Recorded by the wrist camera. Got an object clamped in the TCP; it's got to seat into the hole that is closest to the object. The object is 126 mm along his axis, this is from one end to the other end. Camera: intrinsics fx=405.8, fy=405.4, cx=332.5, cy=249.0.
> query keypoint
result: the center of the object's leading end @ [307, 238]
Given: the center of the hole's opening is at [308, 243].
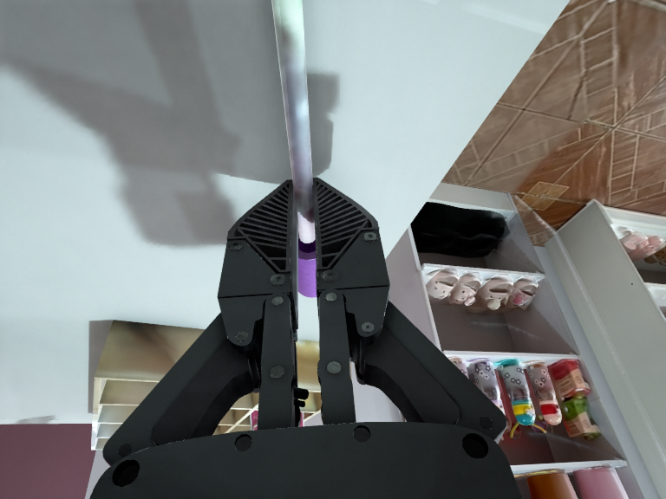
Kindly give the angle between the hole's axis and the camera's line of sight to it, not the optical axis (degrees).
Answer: 36

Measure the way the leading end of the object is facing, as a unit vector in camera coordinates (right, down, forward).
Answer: [0.00, 0.57, 0.82]

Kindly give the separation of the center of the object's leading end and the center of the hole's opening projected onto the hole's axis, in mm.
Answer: 0.8

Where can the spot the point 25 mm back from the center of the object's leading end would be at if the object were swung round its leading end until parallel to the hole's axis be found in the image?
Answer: [304, 208]

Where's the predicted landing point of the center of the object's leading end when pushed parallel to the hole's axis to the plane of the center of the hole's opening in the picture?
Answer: [308, 239]

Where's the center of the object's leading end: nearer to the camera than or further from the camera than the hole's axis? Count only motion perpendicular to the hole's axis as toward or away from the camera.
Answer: further

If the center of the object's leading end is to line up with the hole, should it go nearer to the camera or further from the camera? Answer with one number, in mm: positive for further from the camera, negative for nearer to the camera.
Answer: -2.6
